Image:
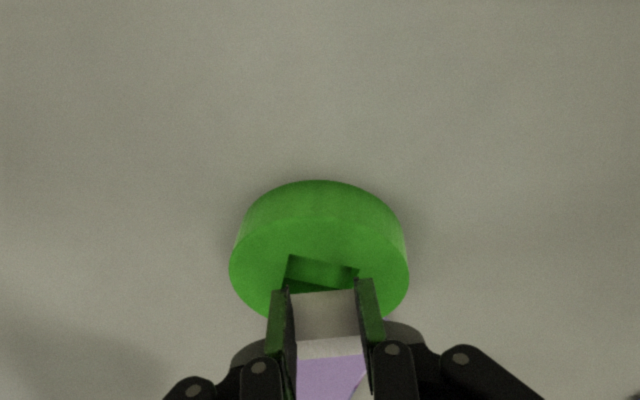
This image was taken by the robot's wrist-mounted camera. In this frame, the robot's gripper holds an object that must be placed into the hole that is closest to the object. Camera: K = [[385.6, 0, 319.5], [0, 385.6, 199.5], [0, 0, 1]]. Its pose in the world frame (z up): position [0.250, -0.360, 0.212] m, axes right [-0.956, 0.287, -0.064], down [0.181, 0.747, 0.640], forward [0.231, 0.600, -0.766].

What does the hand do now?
Swing the object's rear end 9 degrees left and 13 degrees toward the camera, pivoting on its leading end. Twist it 16 degrees clockwise, as seen from its rear end. Move the object 4 mm left and 2 mm away from the camera. Then guide it straight in.

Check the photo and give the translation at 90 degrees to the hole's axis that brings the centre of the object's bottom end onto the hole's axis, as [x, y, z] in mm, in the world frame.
[4.4, 1.0, 0.0]

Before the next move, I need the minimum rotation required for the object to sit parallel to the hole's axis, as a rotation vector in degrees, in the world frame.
[15, 4, 0]
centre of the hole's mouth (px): (317, 283)
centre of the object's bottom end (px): (324, 303)
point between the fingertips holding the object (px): (323, 303)
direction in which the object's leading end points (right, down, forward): [-0.09, -0.79, 0.60]
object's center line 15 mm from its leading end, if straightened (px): (322, 332)
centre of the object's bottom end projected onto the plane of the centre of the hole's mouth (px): (325, 280)
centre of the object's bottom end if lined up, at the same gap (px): (315, 305)
